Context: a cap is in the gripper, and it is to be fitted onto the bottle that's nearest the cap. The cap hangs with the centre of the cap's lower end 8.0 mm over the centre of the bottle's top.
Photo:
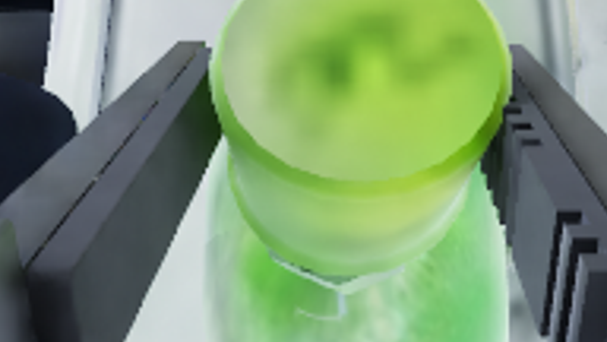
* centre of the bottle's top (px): [339, 188]
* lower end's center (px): [350, 158]
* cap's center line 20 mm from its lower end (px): [348, 96]
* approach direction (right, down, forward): [0.02, 0.29, 0.96]
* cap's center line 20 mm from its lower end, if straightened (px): [343, 122]
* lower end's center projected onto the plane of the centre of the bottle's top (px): [352, 169]

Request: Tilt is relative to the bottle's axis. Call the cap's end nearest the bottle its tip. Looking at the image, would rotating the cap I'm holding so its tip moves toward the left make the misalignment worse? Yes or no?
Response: Yes

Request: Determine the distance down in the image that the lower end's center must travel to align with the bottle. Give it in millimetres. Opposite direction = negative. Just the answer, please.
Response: 3.0

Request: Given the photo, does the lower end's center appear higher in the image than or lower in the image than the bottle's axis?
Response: higher

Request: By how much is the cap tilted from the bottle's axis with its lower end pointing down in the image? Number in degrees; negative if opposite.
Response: 10

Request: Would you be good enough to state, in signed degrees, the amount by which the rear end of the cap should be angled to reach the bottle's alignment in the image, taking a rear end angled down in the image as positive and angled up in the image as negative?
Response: +10°
